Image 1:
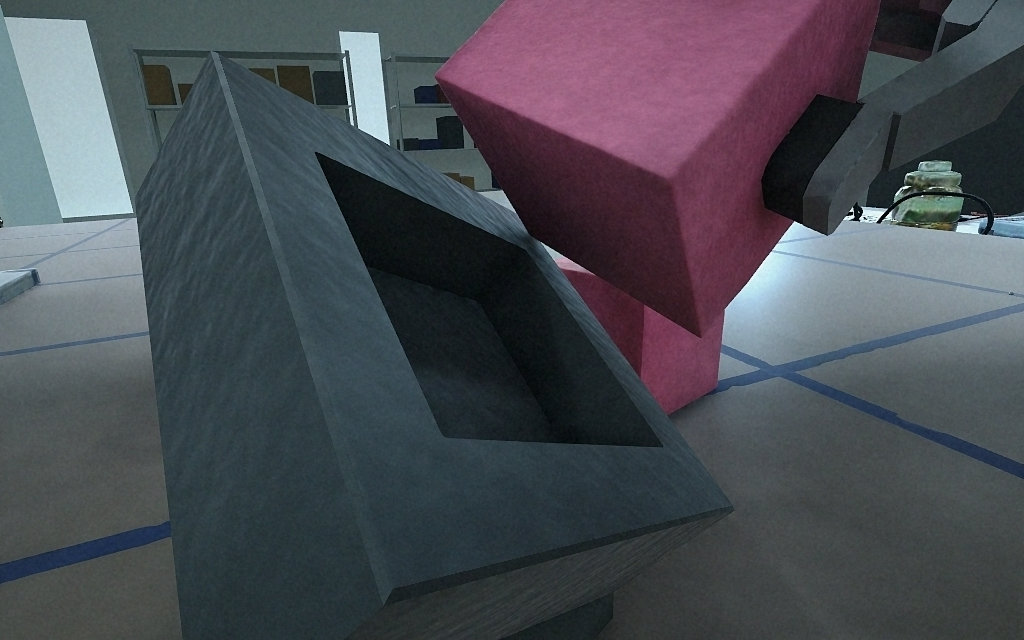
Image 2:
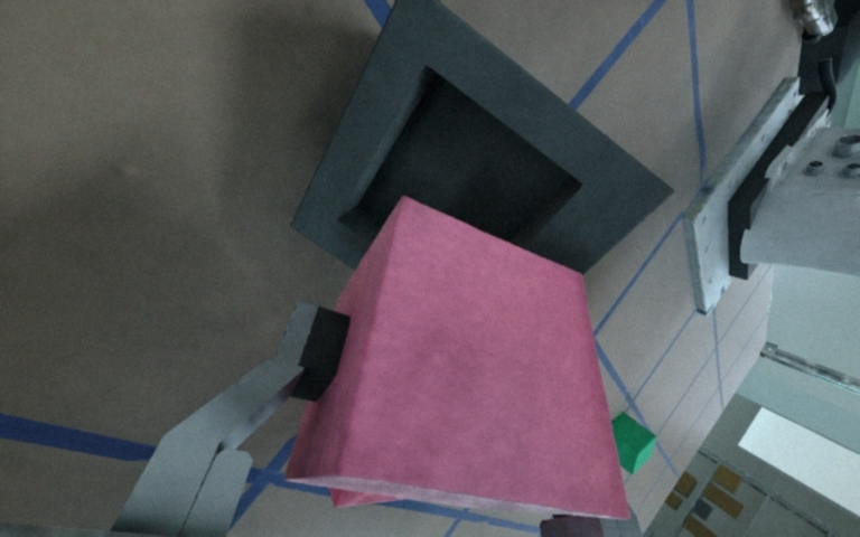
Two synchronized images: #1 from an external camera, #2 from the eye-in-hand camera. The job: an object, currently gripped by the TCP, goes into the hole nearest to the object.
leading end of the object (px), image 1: [576, 218]
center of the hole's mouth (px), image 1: [500, 308]
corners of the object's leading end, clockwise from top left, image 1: [431, 76], [675, 180], [700, 340], [527, 236]
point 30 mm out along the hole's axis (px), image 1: [612, 190]
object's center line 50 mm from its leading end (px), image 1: [714, 56]
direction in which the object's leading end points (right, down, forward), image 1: [-0.64, 0.76, -0.11]
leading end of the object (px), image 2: [446, 285]
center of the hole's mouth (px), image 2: [448, 203]
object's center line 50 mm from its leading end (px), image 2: [432, 455]
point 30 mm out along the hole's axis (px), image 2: [432, 232]
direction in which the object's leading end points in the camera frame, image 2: [0.10, -0.80, 0.59]
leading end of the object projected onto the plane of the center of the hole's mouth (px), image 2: [454, 262]
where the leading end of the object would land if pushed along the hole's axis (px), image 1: [520, 277]
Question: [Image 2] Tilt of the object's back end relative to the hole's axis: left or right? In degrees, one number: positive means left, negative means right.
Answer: -12.7
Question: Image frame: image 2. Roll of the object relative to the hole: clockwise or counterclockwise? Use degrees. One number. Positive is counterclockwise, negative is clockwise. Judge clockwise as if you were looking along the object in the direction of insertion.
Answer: 2.8
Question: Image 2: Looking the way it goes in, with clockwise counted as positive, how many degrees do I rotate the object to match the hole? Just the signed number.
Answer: +2.8
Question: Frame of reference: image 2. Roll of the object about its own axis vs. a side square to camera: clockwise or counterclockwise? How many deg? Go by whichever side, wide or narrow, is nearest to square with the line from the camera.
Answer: clockwise, 26.5°
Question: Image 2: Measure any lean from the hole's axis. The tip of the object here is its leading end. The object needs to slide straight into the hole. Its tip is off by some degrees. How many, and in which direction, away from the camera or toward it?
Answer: 25.3 degrees, toward the camera.
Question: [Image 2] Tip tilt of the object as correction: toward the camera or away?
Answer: As correction, the tip should be tilted 25.3° away from the camera.
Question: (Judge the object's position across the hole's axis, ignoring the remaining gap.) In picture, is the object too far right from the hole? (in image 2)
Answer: Yes
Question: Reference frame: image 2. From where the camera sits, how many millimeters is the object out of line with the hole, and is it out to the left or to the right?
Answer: 10 mm, to the right
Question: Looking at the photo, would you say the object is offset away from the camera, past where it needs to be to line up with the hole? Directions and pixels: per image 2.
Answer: Yes
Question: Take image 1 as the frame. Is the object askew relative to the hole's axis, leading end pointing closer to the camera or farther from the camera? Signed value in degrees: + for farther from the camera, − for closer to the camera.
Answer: -28.1
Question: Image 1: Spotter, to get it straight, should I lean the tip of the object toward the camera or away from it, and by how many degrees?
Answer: Away from the camera, 28.1°
